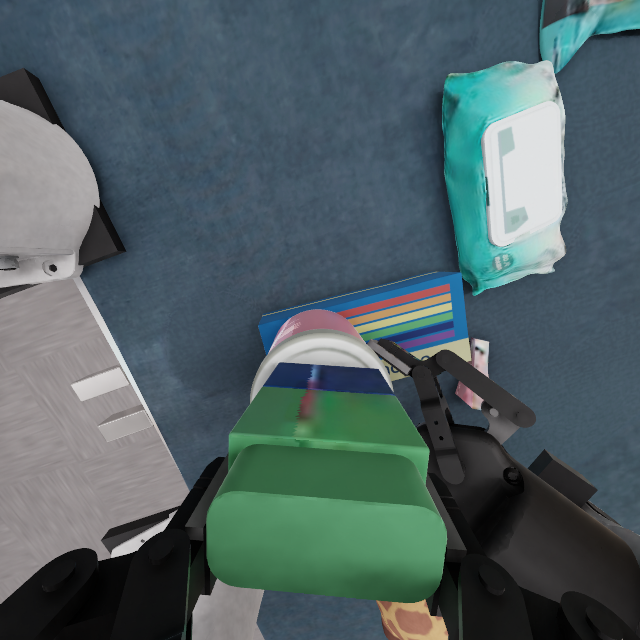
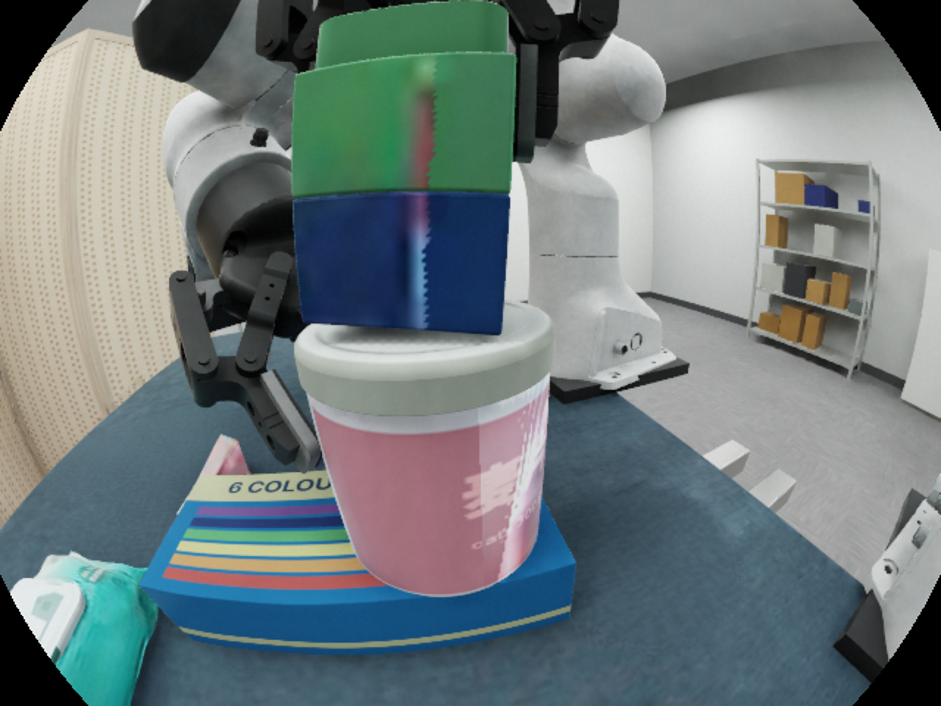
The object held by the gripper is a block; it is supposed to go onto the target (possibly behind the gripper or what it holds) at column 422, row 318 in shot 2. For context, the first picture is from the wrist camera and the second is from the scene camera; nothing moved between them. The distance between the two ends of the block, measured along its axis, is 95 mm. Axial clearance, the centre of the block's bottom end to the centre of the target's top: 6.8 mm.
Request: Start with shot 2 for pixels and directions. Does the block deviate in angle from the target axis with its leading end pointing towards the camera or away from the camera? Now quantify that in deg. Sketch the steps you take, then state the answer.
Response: If it were straight, the block would be seen about 80° from end-on
It's seen about 74° from end-on
Its back end leans 80 - 74 = 6° towards the camera, so its leading end points away from the camera
Answer: away, 6 degrees

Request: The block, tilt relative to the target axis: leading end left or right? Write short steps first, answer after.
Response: Leading end at x=418, y=299
50 mm back along its center line: x=419, y=158
If it were straight, that would be at x=410, y=161
The difference has a component of 8.8 px right
At about 2.94 px/mm, that's 8.8 / 2.94 = 3.0 mm
Its back end leans asin(3.0 / 50) = 3° that way, so its leading end points left
Answer: left
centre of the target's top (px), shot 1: x=323, y=405
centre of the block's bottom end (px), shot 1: x=325, y=412
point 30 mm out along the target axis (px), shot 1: x=326, y=436
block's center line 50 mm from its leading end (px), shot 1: x=323, y=470
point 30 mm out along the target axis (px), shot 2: x=417, y=235
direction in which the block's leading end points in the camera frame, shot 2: [-0.04, 0.91, 0.42]
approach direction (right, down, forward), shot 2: [0.04, 0.94, 0.33]
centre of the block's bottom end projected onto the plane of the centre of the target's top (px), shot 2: x=419, y=318
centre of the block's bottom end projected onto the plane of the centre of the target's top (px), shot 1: x=324, y=406

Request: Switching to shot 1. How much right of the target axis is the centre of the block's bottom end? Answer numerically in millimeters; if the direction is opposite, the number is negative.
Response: 1.2

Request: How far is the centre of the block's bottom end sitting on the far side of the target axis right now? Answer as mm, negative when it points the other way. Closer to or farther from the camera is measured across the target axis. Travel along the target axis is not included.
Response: 0.7

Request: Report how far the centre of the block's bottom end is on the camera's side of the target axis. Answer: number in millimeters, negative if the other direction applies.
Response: -0.7
